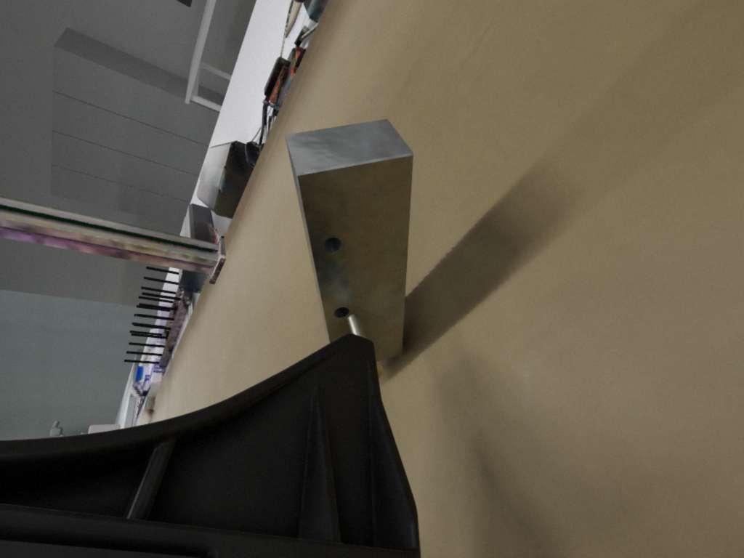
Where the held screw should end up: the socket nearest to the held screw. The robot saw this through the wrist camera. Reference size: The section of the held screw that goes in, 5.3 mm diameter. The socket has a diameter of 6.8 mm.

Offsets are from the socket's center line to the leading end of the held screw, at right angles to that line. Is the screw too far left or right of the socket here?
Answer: right

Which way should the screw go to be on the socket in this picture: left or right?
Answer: left

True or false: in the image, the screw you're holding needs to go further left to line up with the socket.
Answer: True

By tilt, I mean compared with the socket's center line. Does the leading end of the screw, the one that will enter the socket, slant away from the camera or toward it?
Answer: toward

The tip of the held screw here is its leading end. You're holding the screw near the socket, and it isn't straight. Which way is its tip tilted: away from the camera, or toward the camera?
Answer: toward

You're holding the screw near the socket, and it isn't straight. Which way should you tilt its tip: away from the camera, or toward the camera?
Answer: away
